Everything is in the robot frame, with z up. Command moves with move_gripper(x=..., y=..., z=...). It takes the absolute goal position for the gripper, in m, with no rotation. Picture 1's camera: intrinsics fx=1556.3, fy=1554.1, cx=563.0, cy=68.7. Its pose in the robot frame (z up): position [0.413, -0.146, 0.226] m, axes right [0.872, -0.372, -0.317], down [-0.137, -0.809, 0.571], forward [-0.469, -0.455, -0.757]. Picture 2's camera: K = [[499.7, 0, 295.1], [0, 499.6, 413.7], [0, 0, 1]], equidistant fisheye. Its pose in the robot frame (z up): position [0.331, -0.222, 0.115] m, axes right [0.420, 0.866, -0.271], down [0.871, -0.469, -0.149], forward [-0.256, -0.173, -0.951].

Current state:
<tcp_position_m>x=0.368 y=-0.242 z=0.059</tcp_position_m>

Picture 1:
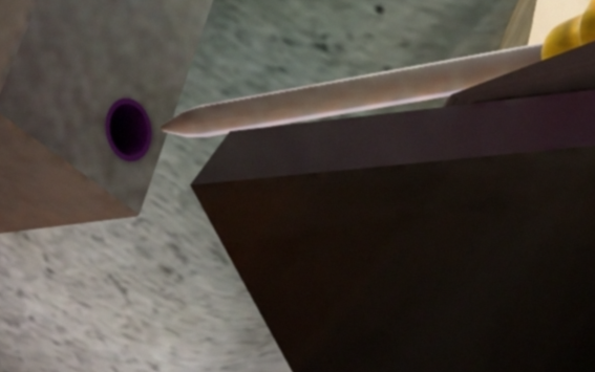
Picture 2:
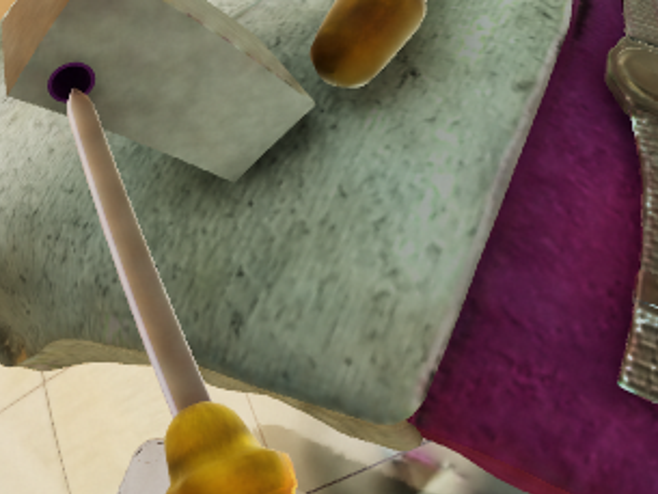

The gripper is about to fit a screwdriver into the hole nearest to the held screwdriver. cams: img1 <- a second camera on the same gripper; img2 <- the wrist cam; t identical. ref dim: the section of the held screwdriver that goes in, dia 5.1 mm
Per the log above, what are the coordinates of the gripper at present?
x=0.368 y=-0.242 z=0.059
